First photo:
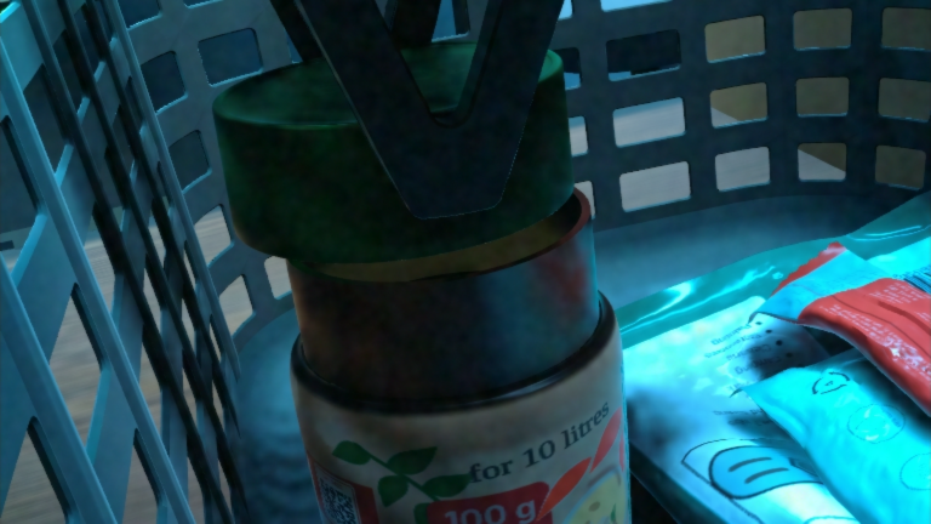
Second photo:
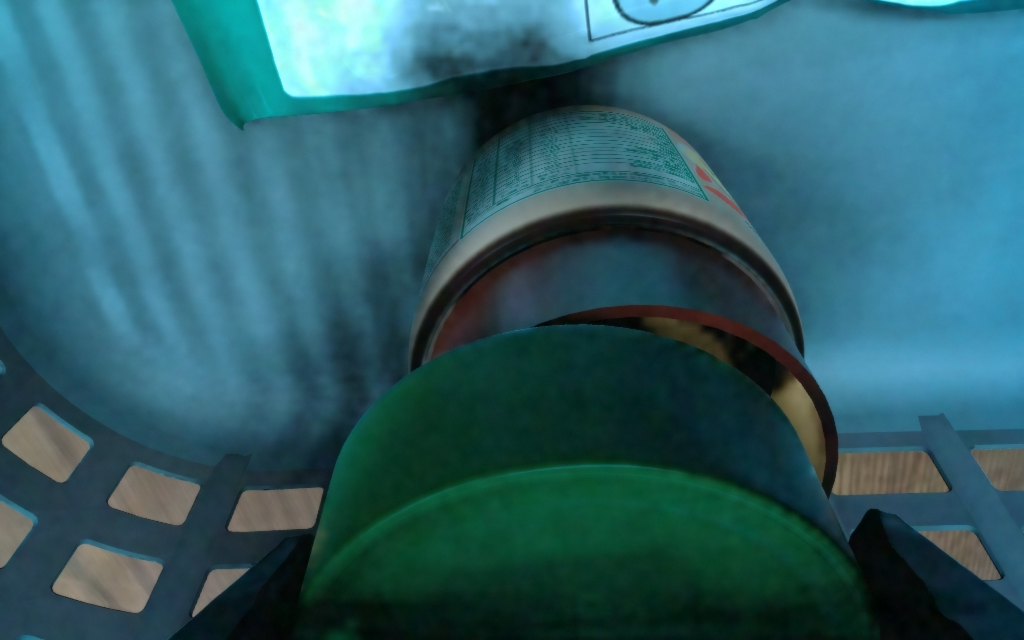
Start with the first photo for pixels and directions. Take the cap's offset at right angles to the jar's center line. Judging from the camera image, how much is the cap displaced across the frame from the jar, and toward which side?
5.5 mm toward the left
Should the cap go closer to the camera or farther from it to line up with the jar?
Closer
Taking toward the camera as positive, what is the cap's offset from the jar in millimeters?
-7.3 mm
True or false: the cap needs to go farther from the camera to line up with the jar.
False
